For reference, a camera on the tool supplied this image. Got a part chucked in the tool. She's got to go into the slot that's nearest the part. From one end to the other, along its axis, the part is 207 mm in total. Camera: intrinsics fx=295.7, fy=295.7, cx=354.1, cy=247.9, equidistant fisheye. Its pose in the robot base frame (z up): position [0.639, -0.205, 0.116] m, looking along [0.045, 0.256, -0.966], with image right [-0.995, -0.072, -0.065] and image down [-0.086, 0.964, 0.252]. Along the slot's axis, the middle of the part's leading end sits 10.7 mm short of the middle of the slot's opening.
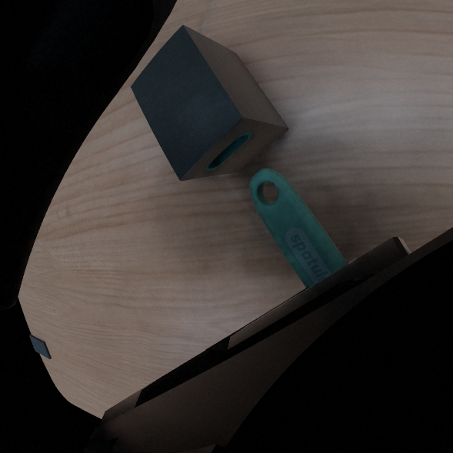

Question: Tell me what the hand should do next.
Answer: Move the part 5 mm left and 4 mm to the near side. Then slide it straight in.
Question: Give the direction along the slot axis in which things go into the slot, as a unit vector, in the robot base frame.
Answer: [0.61, -0.79, 0.00]
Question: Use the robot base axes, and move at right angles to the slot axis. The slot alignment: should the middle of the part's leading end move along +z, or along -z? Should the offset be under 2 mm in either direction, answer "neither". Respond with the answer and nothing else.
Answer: +z
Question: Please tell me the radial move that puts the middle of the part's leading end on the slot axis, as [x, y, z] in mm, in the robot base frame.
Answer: [2.3, 1.7, 5.5]
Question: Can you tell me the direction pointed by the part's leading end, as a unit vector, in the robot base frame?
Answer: [0.60, -0.80, 0.00]
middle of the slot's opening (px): [227, 152]
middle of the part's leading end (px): [257, 172]
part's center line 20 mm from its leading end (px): [289, 221]
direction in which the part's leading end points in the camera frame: [-0.54, -0.82, -0.18]
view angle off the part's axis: 78°
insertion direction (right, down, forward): [-0.55, -0.81, -0.18]
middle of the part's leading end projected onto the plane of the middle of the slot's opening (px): [241, 147]
